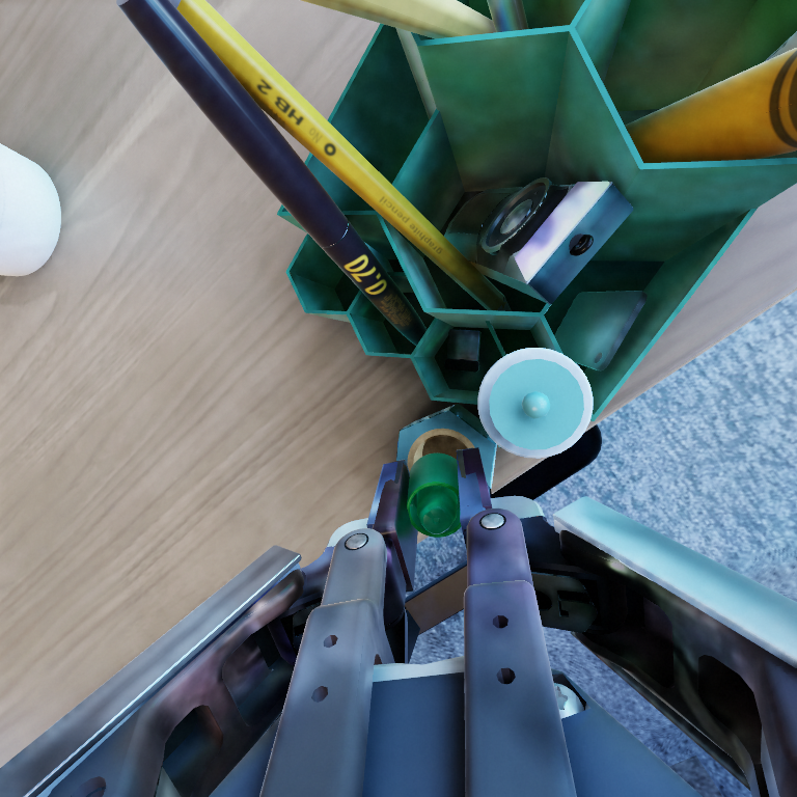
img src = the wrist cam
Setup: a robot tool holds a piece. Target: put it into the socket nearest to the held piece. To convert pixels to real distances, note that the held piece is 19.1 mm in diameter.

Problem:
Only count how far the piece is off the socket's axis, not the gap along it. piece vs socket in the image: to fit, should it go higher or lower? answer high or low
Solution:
high
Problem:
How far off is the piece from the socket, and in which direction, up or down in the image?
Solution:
2.6 mm down
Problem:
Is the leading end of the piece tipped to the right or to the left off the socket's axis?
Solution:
left
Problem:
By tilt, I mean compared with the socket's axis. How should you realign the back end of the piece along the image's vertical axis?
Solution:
Tilt it up
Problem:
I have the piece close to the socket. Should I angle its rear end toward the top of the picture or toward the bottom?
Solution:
Top
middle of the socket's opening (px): x=442, y=464
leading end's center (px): x=437, y=479
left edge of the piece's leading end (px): x=408, y=479
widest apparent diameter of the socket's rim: 61 px
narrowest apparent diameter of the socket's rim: 58 px
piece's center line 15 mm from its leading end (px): x=436, y=501
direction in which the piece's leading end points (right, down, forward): [0.09, -0.25, 0.96]
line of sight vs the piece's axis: 24°
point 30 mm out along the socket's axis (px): x=427, y=486
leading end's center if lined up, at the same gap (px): x=437, y=472
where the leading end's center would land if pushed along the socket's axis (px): x=442, y=471
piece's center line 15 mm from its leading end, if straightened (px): x=429, y=492
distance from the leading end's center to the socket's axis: 2.6 mm
